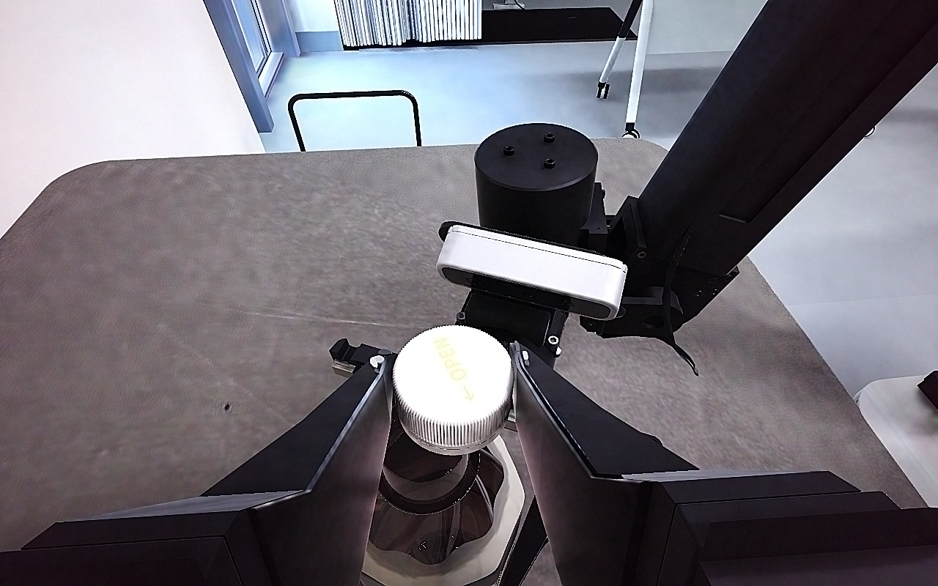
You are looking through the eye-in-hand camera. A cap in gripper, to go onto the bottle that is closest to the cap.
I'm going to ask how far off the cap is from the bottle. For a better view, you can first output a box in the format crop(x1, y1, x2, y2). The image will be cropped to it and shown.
crop(310, 300, 570, 560)
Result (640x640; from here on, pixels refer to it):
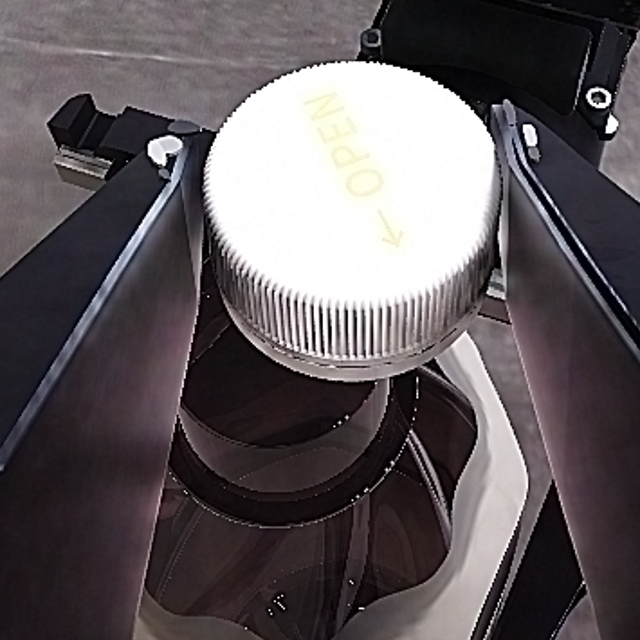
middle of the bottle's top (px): (275, 332)
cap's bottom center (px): (354, 251)
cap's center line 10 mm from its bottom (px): (353, 198)
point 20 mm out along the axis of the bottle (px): (261, 238)
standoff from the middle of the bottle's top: 5.2 mm
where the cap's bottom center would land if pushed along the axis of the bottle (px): (355, 274)
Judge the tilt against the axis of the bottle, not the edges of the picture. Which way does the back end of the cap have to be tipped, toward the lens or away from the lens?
Toward the lens
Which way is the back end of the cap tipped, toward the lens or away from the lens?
Away from the lens
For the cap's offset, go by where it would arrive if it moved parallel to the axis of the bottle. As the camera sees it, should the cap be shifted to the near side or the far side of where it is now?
the near side
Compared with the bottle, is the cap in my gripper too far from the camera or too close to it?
It's too far from the camera.
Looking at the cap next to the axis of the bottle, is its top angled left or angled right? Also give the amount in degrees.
0.6 deg right
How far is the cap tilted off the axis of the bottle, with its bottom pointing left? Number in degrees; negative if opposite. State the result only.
0.6
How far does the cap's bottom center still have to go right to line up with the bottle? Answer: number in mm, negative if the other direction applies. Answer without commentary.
-9.2
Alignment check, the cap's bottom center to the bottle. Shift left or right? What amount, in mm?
9.2 mm left
